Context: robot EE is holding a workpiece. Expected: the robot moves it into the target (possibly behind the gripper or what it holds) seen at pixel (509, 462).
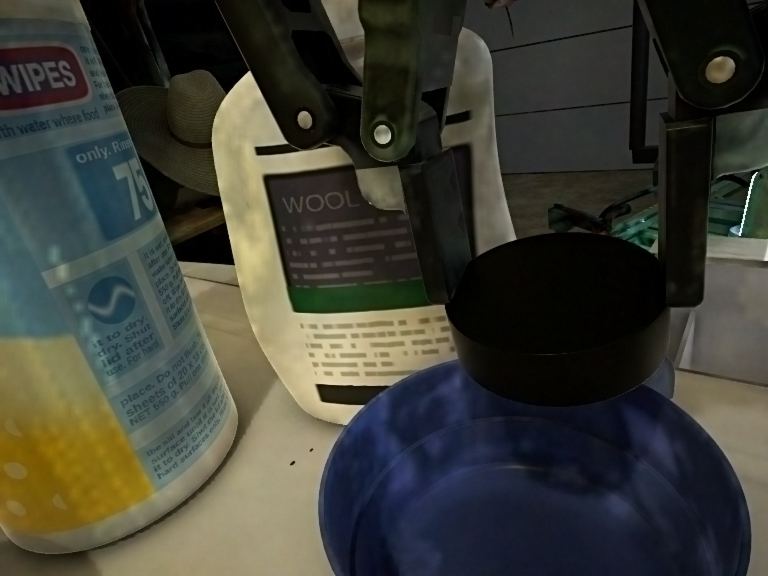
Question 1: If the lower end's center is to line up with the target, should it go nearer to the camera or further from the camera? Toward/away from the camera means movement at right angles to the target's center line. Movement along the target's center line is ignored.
nearer

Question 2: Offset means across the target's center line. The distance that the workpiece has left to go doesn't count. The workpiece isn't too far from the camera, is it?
Yes, it is.

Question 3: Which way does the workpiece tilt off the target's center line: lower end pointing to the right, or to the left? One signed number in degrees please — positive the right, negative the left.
4

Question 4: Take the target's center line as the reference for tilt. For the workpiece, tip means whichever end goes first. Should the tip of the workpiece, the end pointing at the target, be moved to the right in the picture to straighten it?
No

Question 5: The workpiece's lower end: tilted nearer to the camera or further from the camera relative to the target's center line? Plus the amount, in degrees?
7 deg further

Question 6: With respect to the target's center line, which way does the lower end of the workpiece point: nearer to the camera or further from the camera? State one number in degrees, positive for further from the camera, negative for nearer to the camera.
7

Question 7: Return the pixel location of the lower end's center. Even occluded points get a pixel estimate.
x=554, y=332

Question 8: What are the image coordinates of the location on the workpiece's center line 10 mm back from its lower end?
x=550, y=299

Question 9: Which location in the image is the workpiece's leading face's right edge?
x=666, y=323

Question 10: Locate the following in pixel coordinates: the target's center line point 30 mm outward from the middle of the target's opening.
x=501, y=372

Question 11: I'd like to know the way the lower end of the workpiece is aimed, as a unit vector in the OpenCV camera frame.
[0.27, 0.82, 0.51]

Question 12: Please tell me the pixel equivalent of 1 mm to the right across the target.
3.8

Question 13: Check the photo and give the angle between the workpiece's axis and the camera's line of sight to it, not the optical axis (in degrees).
51

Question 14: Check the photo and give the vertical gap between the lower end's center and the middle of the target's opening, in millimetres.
36.3

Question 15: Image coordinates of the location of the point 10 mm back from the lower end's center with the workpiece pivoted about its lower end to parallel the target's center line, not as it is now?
x=553, y=296

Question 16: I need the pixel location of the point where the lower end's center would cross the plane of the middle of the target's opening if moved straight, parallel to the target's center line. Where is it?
x=559, y=444
